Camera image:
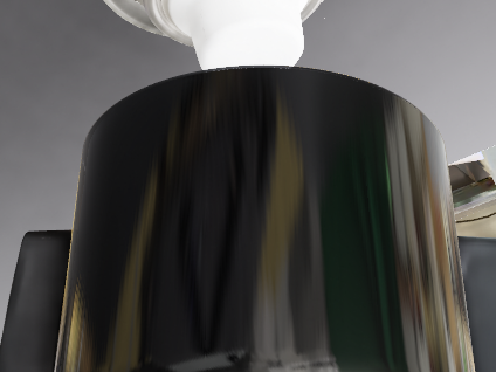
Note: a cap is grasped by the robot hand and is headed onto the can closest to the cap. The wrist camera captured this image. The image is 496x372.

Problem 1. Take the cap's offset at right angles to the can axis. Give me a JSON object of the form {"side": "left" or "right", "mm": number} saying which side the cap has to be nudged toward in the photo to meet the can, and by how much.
{"side": "right", "mm": 2.2}

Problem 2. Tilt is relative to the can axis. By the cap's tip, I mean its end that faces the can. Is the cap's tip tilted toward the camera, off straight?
No.

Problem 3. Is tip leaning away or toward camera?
away

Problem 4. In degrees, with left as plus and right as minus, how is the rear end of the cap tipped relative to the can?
+10°

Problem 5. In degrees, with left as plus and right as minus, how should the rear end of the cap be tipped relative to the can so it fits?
-10°

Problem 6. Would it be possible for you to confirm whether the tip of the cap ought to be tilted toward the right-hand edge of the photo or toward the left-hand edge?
It ought to be tilted toward the left-hand edge.
